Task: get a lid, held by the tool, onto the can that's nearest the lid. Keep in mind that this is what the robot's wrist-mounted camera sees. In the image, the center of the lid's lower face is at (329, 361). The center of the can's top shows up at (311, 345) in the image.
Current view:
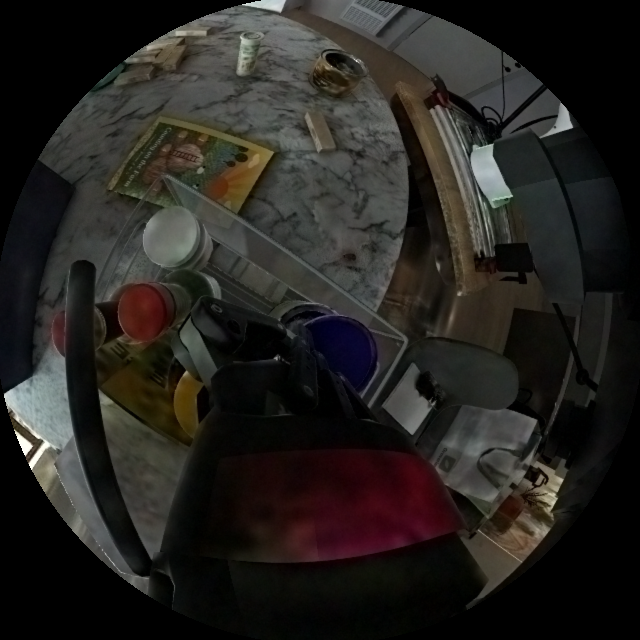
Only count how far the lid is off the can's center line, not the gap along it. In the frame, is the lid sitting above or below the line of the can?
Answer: Below
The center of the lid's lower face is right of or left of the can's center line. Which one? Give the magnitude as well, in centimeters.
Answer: 0.36 cm right
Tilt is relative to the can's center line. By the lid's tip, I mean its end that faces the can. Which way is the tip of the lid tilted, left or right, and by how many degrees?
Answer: Right, 7 degrees
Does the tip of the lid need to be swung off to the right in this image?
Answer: No.
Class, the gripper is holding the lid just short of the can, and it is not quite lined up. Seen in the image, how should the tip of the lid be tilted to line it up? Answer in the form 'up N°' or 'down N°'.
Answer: down 6°
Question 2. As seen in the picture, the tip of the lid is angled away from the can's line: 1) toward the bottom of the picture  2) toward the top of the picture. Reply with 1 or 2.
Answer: 2
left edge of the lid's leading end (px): (280, 364)
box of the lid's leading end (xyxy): [280, 314, 373, 401]
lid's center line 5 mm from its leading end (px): (331, 364)
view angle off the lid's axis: 30°
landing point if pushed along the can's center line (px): (314, 350)
